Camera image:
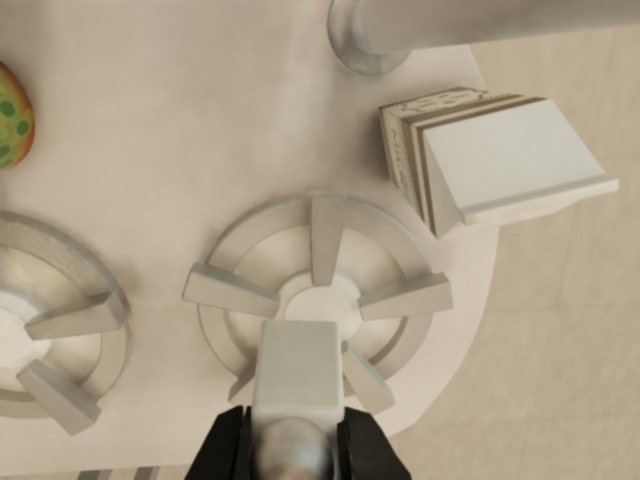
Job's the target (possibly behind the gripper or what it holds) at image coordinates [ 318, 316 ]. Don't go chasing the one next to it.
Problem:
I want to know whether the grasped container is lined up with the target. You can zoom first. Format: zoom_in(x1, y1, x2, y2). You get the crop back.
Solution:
zoom_in(160, 120, 520, 480)
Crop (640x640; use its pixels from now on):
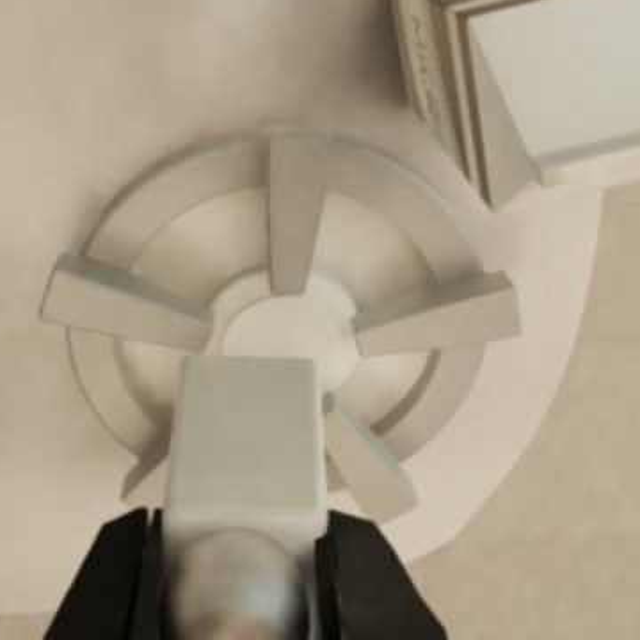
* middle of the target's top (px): [281, 349]
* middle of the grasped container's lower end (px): [247, 417]
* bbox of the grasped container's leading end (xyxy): [178, 353, 319, 478]
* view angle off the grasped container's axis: 30 degrees
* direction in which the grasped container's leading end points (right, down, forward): [-0.03, -0.25, 0.97]
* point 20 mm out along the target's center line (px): [284, 390]
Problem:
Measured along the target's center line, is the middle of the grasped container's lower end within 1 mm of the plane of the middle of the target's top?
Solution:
no
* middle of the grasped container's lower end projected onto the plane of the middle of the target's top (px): [248, 341]
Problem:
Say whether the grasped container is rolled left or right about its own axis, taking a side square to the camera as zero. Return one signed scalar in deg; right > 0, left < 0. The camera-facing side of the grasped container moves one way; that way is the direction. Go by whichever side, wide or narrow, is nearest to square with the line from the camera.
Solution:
0
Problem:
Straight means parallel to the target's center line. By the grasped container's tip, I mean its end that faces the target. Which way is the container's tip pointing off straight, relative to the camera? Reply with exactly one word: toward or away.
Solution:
away
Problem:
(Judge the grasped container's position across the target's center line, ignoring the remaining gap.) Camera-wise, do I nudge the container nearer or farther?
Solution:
farther
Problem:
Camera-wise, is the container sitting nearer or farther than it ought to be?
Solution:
nearer
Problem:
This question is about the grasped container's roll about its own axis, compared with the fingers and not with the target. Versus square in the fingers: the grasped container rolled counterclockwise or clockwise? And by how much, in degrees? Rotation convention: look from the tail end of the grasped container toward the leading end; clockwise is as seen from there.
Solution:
clockwise, 4 degrees
